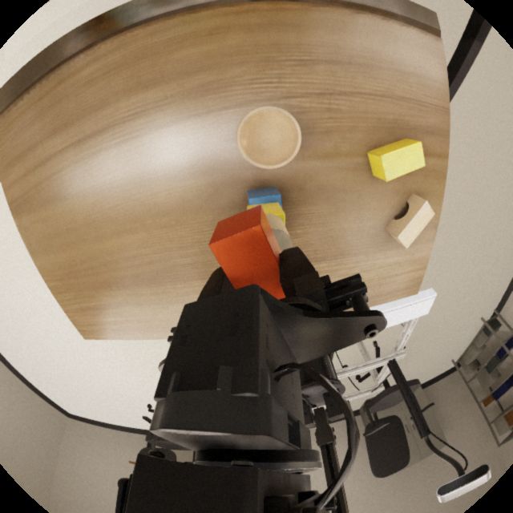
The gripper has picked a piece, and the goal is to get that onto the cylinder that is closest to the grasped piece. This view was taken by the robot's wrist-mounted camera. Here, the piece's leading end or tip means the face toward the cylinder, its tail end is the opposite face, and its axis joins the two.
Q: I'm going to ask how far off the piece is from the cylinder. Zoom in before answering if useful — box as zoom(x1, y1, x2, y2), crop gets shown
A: zoom(200, 200, 320, 320)
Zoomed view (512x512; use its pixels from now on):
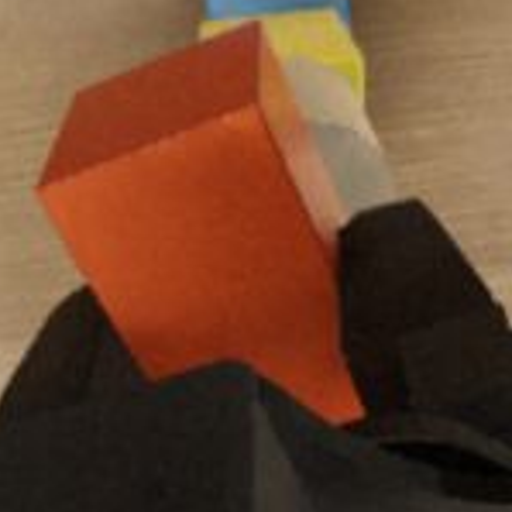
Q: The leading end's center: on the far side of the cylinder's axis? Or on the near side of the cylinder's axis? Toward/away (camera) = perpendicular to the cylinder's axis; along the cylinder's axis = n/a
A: near side
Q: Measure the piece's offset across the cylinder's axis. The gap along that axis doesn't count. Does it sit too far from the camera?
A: No.
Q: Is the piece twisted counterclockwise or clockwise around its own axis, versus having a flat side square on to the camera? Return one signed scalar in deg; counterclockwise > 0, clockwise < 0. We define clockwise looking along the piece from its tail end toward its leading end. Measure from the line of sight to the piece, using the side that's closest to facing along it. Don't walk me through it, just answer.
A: 23
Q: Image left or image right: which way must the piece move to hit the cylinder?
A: Image right
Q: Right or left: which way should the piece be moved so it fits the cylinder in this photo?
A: right
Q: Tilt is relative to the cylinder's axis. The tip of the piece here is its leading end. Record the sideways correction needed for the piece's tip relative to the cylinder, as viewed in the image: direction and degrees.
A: Left, 5°
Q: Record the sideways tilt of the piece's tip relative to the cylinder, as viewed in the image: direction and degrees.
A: Right, 5°
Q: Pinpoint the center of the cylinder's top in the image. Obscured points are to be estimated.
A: [306, 204]
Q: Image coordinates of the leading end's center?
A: [247, 226]
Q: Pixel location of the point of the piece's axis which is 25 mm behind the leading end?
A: [246, 323]
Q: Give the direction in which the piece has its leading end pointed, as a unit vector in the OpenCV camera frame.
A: [0.01, -0.53, 0.85]
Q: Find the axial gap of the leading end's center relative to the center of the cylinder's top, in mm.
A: 9 mm
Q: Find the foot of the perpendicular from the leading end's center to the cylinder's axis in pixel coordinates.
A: [315, 232]
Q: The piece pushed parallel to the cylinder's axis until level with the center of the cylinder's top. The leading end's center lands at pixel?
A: [242, 197]
